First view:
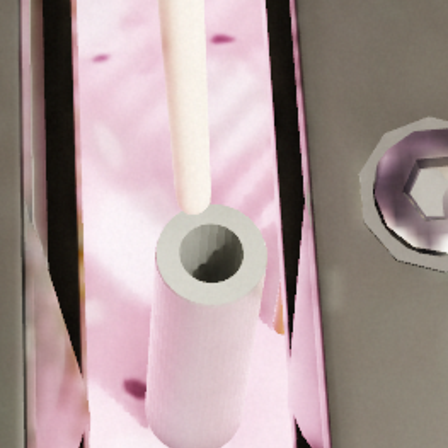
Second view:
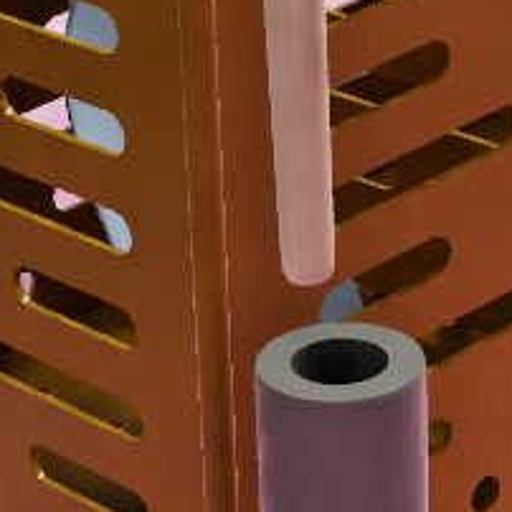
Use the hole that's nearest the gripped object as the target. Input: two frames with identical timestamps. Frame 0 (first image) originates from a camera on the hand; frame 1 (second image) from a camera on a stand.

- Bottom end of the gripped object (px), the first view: (193, 202)
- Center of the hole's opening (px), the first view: (211, 253)
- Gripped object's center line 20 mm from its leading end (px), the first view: (188, 122)
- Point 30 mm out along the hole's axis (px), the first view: (224, 138)
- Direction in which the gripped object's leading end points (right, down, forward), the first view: [0.00, 0.65, 0.76]
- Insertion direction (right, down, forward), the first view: [-0.08, 0.65, 0.76]
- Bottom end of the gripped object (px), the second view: (308, 277)
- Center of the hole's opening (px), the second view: (339, 361)
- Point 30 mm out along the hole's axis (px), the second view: (330, 48)
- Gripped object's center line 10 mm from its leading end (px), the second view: (303, 176)
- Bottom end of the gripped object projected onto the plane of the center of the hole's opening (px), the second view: (312, 376)
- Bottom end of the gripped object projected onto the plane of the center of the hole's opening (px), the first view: (190, 238)
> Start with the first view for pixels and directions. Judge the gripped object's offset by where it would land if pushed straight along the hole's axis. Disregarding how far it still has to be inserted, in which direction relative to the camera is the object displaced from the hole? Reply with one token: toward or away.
away
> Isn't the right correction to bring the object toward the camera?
Yes
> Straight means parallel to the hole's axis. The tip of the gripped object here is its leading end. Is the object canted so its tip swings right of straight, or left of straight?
Right
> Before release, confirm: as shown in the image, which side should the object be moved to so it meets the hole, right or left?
Right
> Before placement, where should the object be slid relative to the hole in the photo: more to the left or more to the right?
It should be slid more to the right.
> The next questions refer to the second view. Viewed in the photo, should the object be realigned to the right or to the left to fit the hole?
Right
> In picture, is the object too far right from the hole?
No
